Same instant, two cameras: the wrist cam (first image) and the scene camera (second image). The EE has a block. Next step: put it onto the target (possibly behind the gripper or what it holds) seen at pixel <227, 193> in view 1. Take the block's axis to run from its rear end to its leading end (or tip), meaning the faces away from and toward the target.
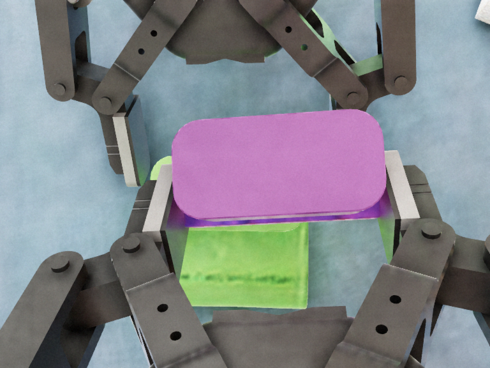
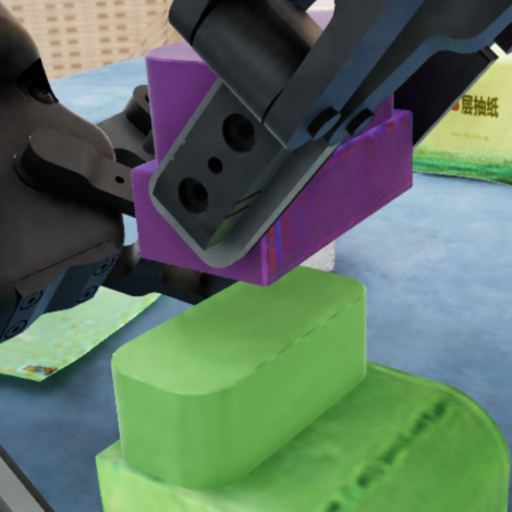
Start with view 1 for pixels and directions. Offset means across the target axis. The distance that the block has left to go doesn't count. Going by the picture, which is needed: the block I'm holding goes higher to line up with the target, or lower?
lower
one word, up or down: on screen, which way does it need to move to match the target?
down
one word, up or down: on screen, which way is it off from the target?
up
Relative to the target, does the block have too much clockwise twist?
No.
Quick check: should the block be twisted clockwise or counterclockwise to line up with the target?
clockwise
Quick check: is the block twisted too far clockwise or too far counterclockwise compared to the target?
counterclockwise
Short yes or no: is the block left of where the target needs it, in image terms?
No
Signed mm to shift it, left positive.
20.6 mm
